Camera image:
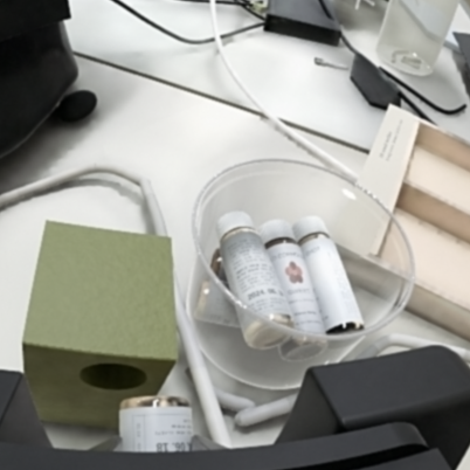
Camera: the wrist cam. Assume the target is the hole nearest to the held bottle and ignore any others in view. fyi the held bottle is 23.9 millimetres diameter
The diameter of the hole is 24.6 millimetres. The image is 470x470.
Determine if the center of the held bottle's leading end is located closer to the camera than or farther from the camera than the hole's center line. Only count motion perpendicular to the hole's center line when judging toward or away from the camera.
Closer
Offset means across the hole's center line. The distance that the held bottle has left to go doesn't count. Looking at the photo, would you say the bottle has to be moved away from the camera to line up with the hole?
Yes
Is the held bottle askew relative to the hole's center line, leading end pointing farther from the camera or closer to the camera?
Closer
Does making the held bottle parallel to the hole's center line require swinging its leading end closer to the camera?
No
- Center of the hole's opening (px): (113, 377)
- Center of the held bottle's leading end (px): (155, 400)
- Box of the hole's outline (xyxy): [78, 363, 147, 389]
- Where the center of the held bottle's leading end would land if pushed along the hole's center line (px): (154, 371)
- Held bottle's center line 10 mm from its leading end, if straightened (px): (155, 426)
